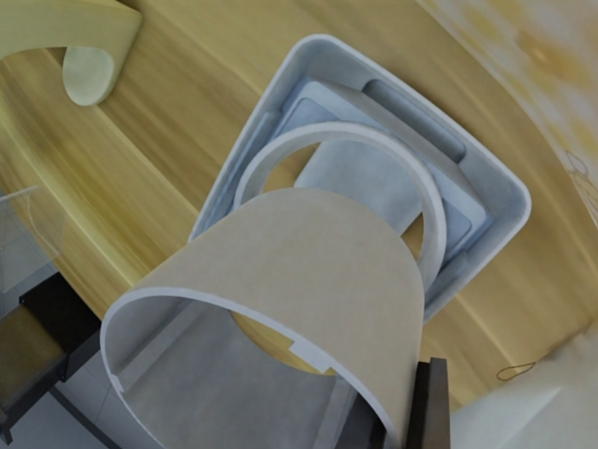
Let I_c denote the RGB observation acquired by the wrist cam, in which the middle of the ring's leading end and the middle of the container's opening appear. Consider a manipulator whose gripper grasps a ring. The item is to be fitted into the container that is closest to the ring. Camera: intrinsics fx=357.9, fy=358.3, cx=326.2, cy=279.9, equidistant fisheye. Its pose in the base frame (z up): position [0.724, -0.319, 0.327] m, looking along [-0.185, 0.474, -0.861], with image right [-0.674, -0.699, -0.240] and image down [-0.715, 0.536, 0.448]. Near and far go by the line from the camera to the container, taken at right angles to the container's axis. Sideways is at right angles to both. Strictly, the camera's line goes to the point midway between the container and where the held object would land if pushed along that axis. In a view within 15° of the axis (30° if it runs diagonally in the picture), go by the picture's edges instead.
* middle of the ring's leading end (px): (309, 297)
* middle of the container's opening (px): (337, 229)
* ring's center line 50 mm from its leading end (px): (251, 397)
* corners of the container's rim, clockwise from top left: (310, 28), (537, 204), (355, 381), (183, 256)
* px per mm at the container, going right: 2.7
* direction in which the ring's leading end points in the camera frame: [0.27, -0.49, 0.82]
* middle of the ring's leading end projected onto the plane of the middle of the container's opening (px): (320, 278)
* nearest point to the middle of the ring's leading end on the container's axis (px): (327, 244)
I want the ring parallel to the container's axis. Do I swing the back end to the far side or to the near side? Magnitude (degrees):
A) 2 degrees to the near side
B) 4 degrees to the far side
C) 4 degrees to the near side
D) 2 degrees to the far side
C
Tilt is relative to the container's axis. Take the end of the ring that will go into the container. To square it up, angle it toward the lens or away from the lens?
Away from the lens
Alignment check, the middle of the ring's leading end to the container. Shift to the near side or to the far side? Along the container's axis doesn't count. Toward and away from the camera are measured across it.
near side
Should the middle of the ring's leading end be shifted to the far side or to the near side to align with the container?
near side
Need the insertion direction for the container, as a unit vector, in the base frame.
[0.00, 0.00, -1.00]
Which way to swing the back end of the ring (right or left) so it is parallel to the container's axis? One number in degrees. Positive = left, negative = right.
0
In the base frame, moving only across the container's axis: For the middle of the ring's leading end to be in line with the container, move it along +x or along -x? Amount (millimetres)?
+x, 11 mm
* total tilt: 4 degrees
